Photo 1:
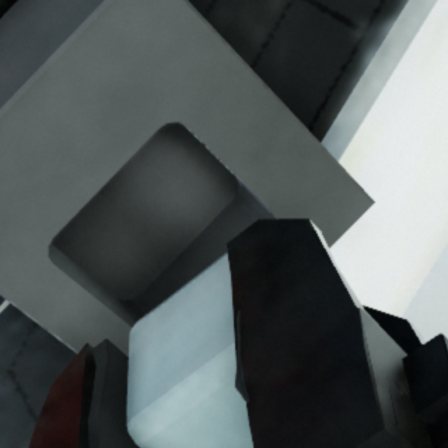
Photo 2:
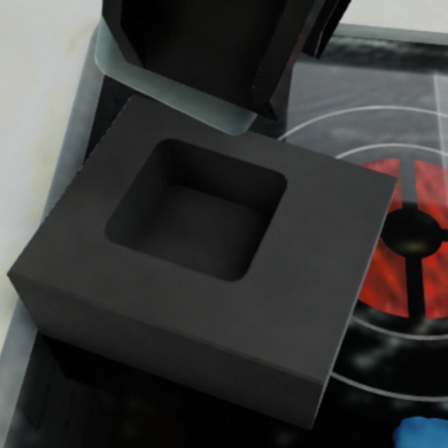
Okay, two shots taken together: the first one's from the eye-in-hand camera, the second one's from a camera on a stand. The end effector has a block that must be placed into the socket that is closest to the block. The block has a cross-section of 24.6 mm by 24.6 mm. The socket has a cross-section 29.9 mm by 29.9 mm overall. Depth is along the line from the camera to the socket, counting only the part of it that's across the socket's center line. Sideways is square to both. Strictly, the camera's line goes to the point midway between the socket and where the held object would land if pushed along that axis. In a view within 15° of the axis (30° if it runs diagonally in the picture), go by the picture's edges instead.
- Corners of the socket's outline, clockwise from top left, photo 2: (162, 134), (292, 176), (240, 286), (97, 237)
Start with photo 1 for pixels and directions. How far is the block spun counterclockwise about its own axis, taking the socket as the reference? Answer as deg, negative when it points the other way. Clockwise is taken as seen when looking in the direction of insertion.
2.0
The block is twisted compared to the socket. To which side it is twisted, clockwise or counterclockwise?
Counterclockwise
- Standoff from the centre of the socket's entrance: 31.5 mm
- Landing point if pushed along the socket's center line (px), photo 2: (202, 206)
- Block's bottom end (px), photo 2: (192, 79)
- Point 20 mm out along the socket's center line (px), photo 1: (215, 294)
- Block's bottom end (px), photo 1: (245, 330)
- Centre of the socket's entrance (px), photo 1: (165, 236)
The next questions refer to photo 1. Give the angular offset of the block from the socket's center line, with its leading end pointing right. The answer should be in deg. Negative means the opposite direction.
19.6
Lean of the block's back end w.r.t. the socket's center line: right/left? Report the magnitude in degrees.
Left, 19.6 degrees
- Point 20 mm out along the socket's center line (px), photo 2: (193, 131)
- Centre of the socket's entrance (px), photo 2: (199, 205)
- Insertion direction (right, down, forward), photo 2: [-0.07, 0.48, 0.87]
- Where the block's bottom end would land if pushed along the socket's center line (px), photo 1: (163, 233)
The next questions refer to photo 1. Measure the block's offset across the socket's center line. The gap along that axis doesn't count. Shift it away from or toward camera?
Away
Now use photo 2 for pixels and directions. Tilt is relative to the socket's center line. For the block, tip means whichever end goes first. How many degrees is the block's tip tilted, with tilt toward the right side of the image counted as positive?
-18.5°
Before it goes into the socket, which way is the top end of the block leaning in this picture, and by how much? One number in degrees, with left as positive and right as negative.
-18.5°
